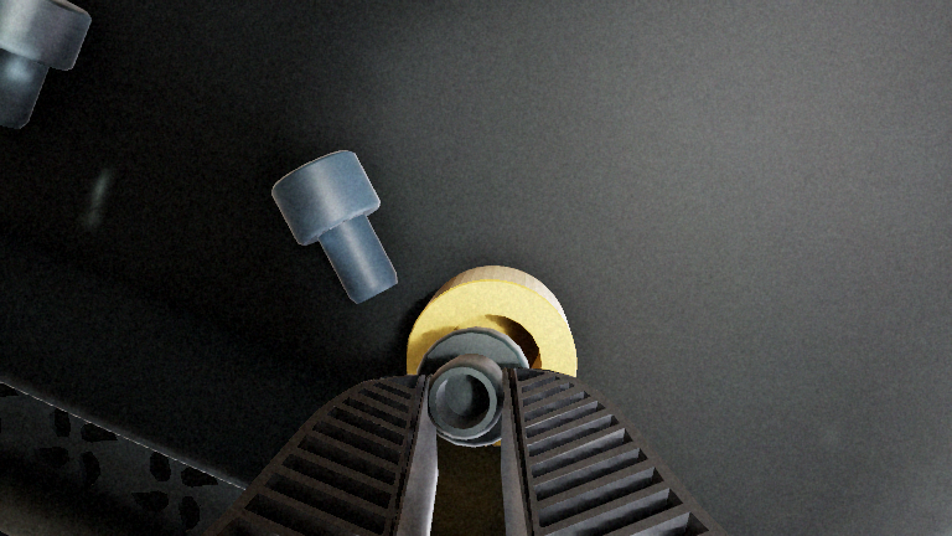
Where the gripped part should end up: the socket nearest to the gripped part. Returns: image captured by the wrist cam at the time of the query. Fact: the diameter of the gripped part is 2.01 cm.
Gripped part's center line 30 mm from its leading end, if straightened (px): [465, 440]
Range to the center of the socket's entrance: 13.9 cm
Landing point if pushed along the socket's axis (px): [480, 365]
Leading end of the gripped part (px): [477, 379]
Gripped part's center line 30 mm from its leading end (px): [463, 400]
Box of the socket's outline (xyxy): [439, 314, 541, 413]
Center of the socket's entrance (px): [490, 364]
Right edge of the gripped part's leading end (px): [530, 389]
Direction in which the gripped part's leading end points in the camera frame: [0.07, 0.06, 1.00]
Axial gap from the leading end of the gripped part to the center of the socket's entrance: 10 mm

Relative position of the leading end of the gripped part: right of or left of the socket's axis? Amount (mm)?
Left, 2 mm

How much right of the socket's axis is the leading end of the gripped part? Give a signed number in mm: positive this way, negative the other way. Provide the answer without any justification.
-2

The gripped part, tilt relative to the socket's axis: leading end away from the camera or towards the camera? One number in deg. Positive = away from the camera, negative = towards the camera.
11

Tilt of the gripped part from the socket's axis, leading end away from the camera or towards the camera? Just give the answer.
Away
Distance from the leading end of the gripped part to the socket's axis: 2 mm
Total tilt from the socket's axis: 11 deg
